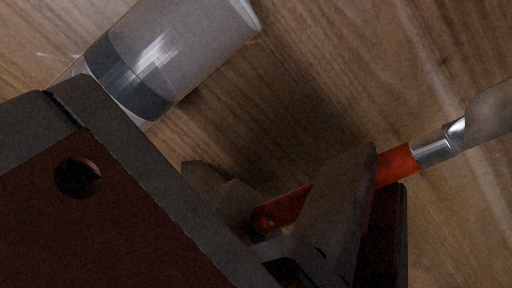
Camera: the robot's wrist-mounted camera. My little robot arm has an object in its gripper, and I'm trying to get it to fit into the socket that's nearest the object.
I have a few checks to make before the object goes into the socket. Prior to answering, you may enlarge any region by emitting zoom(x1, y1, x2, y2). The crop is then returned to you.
zoom(220, 188, 320, 288)
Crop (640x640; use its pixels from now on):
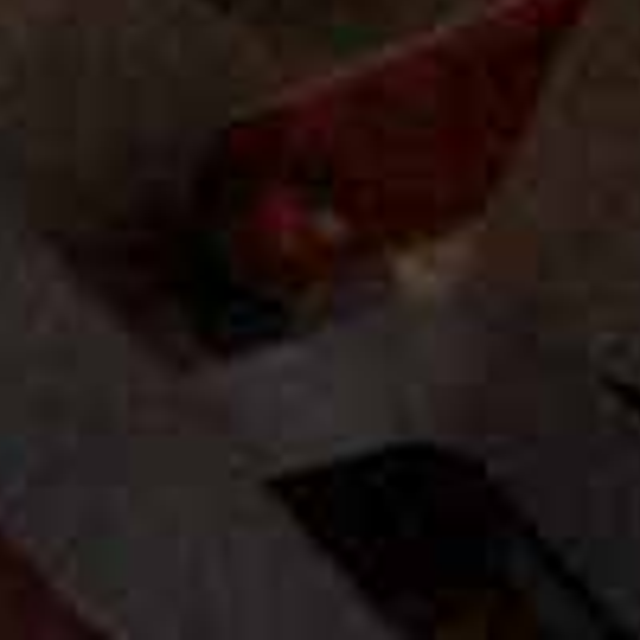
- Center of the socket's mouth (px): x=231, y=281
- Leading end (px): x=225, y=225
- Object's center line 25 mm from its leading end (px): x=463, y=124
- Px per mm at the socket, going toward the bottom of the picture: 12.9
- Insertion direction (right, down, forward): [-0.78, 0.43, 0.45]
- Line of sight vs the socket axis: 57°
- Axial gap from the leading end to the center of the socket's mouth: 1.5 mm
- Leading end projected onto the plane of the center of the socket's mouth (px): x=210, y=231
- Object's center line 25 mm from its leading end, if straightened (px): x=486, y=116

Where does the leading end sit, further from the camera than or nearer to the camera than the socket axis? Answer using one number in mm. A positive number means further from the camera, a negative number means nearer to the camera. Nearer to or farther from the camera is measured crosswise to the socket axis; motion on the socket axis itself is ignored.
-0.3

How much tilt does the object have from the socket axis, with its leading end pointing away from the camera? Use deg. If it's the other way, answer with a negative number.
8
